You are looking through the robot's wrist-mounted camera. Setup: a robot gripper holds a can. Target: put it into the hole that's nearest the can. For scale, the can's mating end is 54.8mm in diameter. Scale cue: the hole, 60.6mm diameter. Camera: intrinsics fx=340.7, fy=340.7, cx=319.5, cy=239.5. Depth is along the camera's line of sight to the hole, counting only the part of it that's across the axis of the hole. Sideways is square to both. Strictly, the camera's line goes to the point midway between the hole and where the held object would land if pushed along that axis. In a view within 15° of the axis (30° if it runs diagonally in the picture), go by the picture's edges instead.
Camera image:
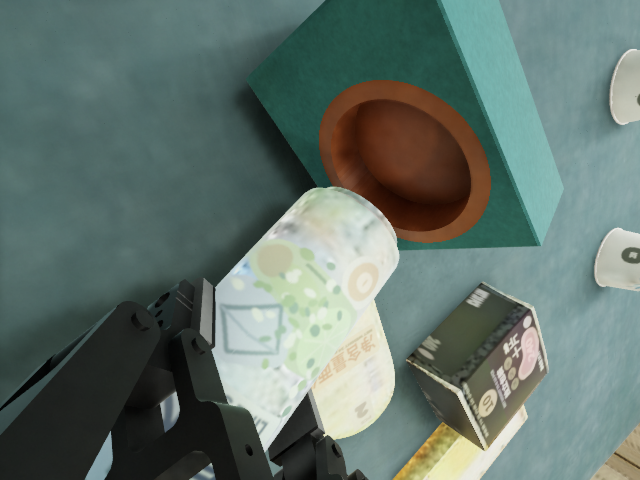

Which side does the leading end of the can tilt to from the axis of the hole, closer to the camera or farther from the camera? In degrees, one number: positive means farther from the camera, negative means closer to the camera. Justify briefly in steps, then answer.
If it were straight, the can would be seen about 55° from end-on
It's seen about 63° from end-on
Its tail end leans 63 - 55 = 8° farther from the camera, so its leading end points closer to the camera
=> -8
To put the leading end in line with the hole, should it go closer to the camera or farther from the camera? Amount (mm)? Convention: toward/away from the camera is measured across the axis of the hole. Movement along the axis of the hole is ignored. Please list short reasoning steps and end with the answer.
Leading end at x=357, y=221, hole at x=393, y=173
Gap along the axis ≈ 5.4 mm
Pushed straight in, it lands at x=363, y=214
Its miss has a component of 49.9 px farther from the camera
Scale that way ≈ 1.51 px/mm
Offset = 49.9 / 1.51 = 33.0 mm
=> closer, 33.0 mm
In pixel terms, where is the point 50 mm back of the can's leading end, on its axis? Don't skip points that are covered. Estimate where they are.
x=290, y=302
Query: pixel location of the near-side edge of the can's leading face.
x=373, y=202
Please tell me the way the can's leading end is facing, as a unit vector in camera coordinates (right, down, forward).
[0.61, -0.71, 0.35]
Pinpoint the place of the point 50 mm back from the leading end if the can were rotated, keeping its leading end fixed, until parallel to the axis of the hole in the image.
x=293, y=298
